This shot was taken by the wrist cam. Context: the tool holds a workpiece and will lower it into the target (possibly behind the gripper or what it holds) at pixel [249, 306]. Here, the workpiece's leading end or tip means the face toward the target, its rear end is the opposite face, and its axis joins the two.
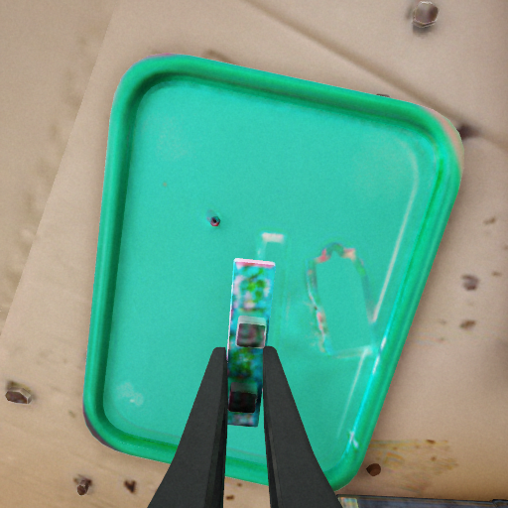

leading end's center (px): (247, 347)
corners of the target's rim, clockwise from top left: (131, 61), (462, 132), (339, 493), (90, 437)
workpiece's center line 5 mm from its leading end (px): (247, 357)
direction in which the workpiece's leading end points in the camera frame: [-0.02, -0.31, 0.95]
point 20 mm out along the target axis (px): (246, 326)
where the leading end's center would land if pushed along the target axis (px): (255, 293)
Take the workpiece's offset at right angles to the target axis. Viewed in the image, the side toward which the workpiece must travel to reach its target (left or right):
Left
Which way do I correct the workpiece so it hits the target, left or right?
left
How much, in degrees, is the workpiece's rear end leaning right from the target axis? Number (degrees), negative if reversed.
5.4
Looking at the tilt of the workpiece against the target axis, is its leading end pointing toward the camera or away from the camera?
toward
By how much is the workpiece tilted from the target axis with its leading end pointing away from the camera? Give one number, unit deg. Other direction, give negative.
-4.1
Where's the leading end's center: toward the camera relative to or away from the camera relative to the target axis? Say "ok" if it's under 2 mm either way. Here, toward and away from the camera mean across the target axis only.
toward
